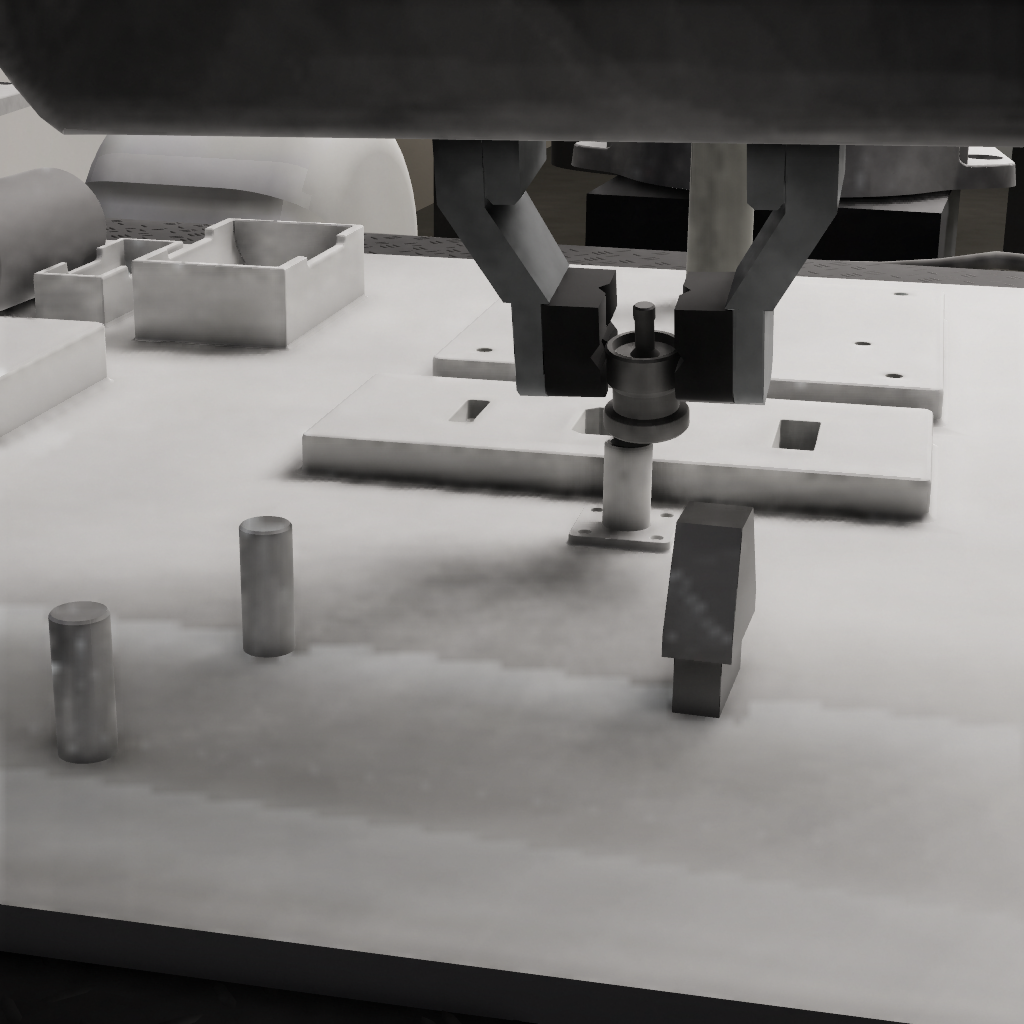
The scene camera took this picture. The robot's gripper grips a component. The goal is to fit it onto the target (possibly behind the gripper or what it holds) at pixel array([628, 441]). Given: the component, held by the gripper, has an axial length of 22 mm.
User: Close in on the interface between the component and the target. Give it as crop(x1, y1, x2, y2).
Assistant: crop(510, 250, 790, 530)
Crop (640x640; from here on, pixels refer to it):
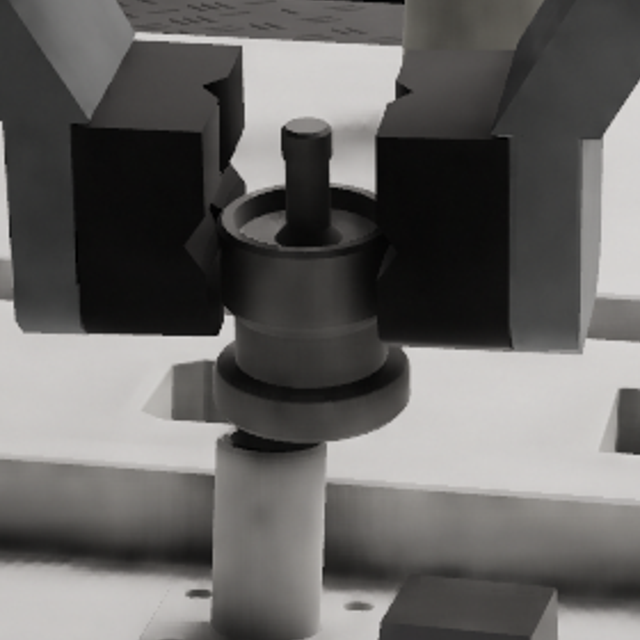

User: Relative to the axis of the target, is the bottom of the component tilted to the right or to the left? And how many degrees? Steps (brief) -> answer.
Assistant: Bottom at [312, 401]
20 mm back along its center line: [307, 152]
If it were straight, that would be at [321, 137]
The difference has a component of 14.1 px to the left
At about 13.8 px/mm, that's 14.1 / 13.8 = 1.0 mm
Its rear end leans asin(1.0 / 20) = 3° that way, so its bottom points to the right
Answer: 3° right

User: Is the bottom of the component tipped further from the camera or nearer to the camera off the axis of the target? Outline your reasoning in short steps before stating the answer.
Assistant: If it were straight, the component would be seen about 75° from end-on
It's seen about 64° from end-on
Its rear end leans 75 - 64 = 11° nearer to the camera, so its bottom points further from the camera
Answer: further

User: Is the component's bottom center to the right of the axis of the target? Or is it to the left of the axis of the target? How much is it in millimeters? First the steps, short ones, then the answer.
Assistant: Bottom at [312, 401], target at [271, 438]
Gap along the axis ≈ 2.9 mm
Pushed straight on, it lands at [310, 438]
Its miss has a component of 39.0 px to the right
Scale that way ≈ 13.41 px/mm
Offset = 39.0 / 13.41 = 2.9 mm
Answer: 2.9 mm right
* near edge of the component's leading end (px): [311, 445]
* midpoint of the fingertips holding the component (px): [311, 328]
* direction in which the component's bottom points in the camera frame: [0.05, 0.88, 0.48]
